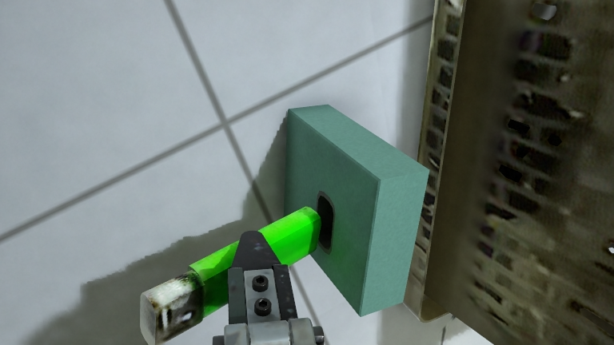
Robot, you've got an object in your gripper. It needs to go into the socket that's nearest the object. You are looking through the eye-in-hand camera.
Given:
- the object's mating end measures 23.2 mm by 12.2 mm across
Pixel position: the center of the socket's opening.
(324, 222)
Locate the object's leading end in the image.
(309, 229)
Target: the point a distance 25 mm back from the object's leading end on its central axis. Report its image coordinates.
(267, 251)
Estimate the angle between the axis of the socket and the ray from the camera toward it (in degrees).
64 degrees
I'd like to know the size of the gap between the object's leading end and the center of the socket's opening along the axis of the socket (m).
0.0056 m
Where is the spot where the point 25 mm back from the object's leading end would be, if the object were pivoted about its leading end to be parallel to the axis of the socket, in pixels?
(259, 241)
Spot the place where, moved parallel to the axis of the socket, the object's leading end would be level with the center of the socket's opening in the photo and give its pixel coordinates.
(320, 226)
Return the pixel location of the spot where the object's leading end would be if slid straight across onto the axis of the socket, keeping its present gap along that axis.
(313, 225)
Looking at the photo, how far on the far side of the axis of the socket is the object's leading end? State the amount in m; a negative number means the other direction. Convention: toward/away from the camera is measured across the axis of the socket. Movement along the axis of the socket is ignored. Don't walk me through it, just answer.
0.0050
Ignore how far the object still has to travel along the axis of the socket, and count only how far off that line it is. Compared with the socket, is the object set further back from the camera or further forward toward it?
Further back
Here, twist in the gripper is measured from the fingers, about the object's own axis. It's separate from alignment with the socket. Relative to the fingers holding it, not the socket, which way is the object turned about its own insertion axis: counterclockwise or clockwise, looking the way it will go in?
Clockwise
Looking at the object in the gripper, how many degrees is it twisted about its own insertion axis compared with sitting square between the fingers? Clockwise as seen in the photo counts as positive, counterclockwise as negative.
6°
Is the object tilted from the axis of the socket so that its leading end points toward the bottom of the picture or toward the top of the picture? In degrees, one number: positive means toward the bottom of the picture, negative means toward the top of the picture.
-11
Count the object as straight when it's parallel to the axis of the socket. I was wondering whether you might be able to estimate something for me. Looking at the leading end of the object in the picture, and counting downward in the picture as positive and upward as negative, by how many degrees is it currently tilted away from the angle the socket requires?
-11°
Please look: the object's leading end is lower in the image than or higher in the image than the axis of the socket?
lower
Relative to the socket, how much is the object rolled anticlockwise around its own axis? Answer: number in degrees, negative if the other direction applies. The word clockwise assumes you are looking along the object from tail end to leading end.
-8
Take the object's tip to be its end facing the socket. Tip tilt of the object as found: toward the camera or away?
As found, the tip is tilted 13° away from the camera.
